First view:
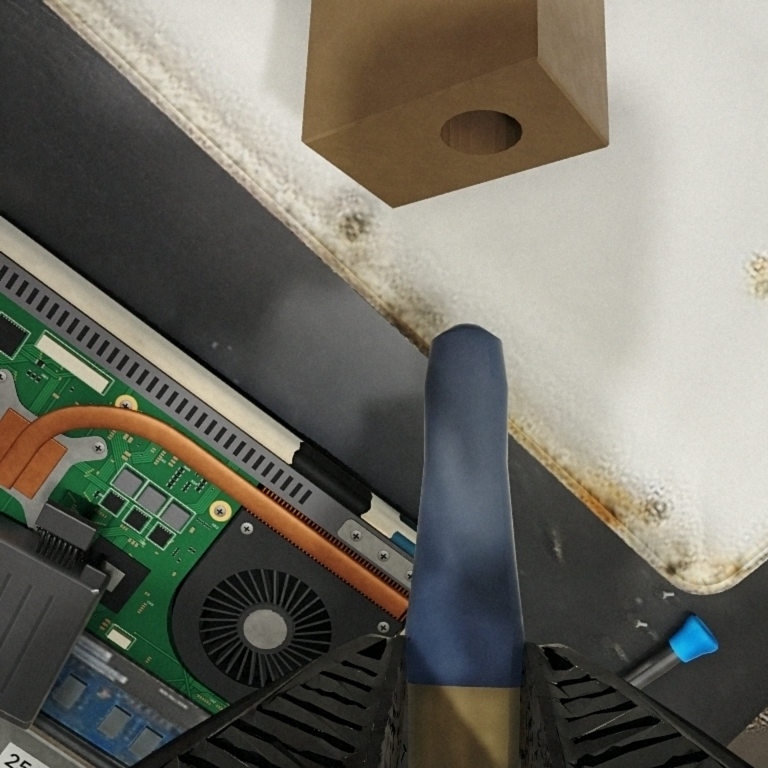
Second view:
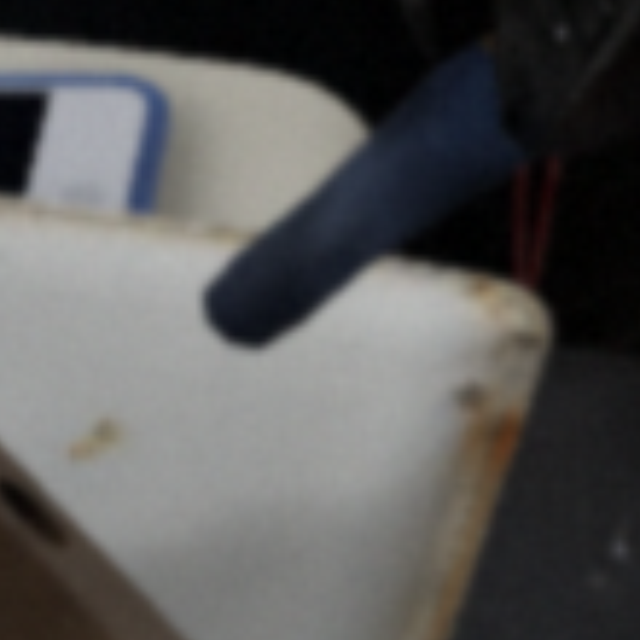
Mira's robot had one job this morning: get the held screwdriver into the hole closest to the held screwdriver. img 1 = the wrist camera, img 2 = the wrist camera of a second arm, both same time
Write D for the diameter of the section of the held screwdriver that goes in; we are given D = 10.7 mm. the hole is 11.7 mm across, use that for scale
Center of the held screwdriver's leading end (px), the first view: [466, 328]
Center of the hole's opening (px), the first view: [481, 133]
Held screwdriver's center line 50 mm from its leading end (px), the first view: [463, 737]
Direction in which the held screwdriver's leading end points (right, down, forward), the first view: [0.03, -0.96, 0.28]
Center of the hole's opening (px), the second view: [32, 513]
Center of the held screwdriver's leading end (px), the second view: [219, 331]
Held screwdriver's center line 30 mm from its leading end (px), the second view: [422, 163]
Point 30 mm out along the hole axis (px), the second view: [220, 345]
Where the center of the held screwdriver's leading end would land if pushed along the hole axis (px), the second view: [19, 511]
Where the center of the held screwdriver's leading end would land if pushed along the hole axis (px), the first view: [469, 118]
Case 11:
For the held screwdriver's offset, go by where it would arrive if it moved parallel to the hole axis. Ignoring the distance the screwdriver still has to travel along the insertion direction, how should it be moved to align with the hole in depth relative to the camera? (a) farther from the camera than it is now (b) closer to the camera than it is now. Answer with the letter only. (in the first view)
a
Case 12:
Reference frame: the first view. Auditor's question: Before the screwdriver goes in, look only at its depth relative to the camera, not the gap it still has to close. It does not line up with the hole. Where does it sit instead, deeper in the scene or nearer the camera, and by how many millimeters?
Nearer the camera, 4 mm
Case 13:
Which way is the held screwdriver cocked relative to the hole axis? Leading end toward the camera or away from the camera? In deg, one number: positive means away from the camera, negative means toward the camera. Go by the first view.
-1
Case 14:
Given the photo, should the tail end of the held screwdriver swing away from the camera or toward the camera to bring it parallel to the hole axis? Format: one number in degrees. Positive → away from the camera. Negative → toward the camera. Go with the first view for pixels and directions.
-1
